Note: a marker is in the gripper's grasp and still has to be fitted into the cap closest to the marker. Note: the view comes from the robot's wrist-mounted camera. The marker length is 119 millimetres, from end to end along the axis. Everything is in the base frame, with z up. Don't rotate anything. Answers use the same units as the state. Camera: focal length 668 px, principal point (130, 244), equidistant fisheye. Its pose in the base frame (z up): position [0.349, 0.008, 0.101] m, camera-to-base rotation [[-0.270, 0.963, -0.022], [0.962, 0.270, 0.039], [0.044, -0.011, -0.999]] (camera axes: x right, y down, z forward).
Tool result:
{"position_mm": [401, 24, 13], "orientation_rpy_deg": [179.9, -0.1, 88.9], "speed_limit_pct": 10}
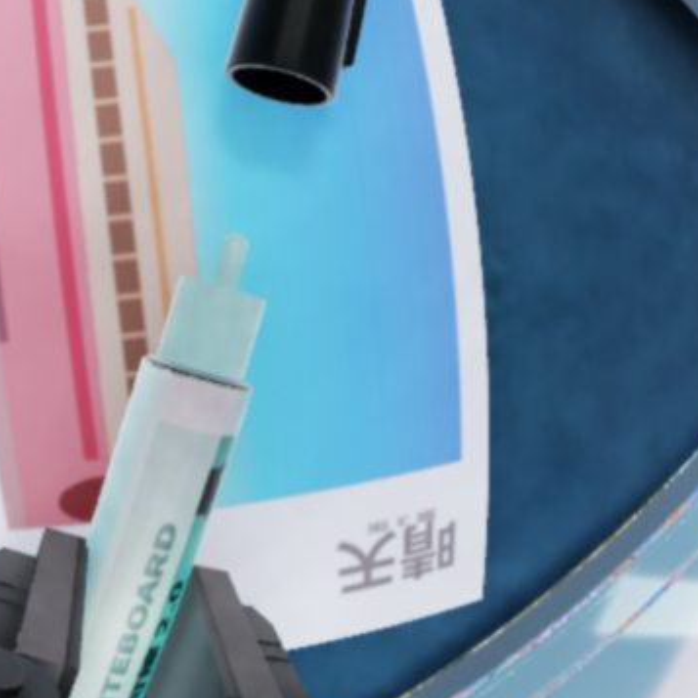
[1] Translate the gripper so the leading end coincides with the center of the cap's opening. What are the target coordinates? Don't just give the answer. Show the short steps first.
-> Now at [401, 24, 13]
Move by [-22, 0, 2]
x: 401 - 22 = 379
y: 24 + 0 = 24
z: 13 + 2 = 15
So: [379, 24, 15]
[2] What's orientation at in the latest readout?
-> [179.9, -0.1, 88.9]
